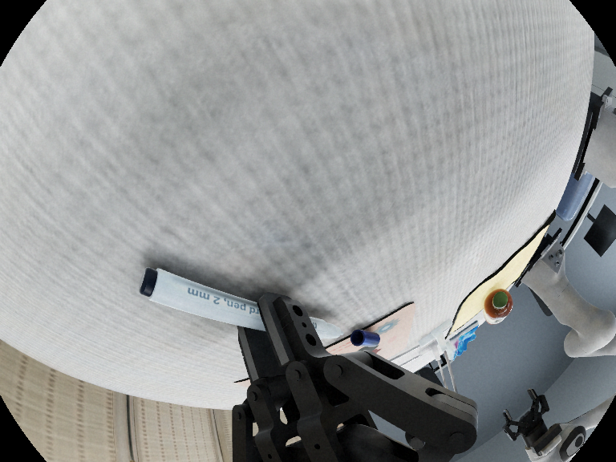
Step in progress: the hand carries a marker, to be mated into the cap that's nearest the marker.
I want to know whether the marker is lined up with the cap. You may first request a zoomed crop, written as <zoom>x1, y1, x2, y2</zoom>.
<zoom>290, 280, 390, 380</zoom>
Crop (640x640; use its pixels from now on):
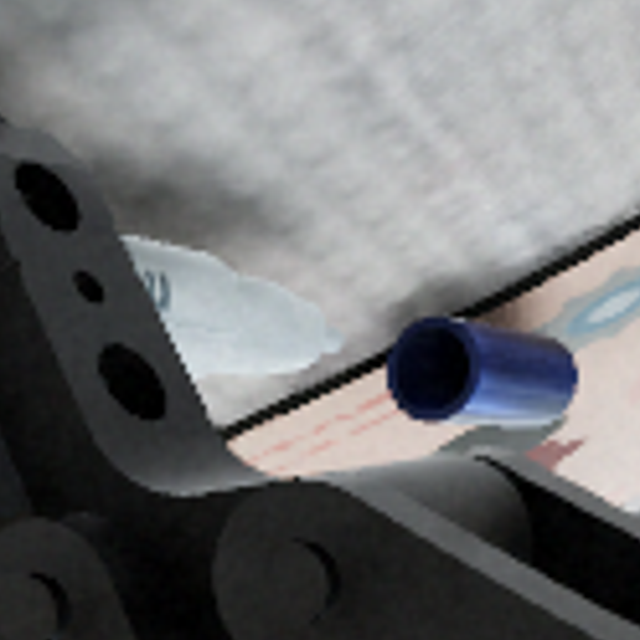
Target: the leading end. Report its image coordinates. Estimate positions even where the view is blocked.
(333, 340)
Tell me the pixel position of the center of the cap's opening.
(431, 369)
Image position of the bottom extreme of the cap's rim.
(424, 411)
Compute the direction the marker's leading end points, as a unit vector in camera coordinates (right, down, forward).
[0.66, 0.41, 0.63]
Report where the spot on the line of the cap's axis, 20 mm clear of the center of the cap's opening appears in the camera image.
(348, 358)
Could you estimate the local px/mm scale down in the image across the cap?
7.3
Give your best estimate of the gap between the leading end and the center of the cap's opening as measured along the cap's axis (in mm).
32.2 mm
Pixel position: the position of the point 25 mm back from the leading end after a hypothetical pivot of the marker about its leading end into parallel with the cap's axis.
(196, 318)
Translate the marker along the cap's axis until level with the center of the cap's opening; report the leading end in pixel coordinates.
(470, 359)
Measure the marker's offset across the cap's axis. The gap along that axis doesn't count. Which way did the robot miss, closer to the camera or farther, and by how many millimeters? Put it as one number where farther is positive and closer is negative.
-5.6 mm
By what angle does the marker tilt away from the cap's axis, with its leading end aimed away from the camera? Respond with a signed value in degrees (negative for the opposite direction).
1
